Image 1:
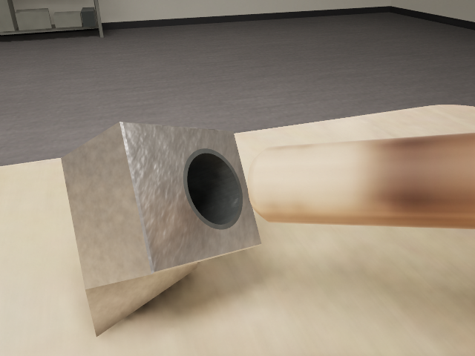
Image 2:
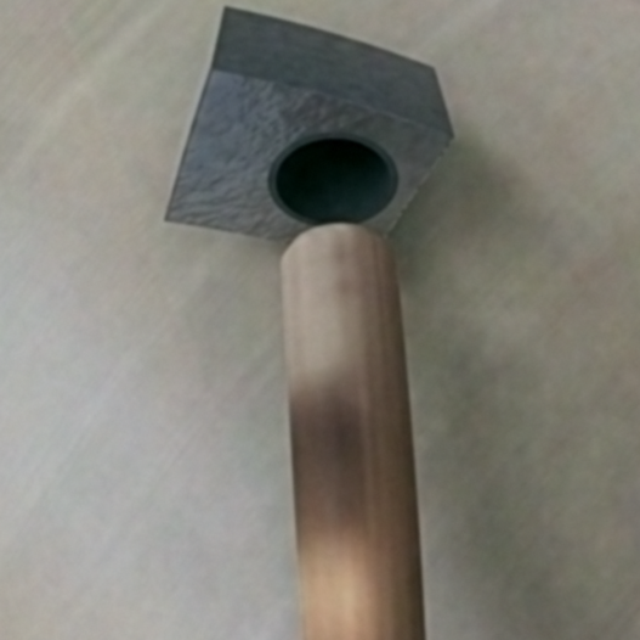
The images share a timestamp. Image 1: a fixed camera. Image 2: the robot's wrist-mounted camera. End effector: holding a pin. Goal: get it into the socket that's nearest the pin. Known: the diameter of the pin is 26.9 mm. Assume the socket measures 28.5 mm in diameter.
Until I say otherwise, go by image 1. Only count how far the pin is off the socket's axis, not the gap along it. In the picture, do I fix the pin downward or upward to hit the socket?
Fix it upward in the picture.
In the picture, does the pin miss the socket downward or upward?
It misses downward in the picture.
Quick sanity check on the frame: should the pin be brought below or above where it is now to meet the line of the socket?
Above
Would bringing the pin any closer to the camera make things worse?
No
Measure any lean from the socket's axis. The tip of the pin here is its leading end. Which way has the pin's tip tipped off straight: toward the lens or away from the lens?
Toward the lens, by 6°.
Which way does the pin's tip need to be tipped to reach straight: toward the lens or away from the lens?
Away from the lens, by 6°.
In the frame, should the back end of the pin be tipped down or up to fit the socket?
up
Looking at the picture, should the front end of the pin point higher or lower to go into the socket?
lower
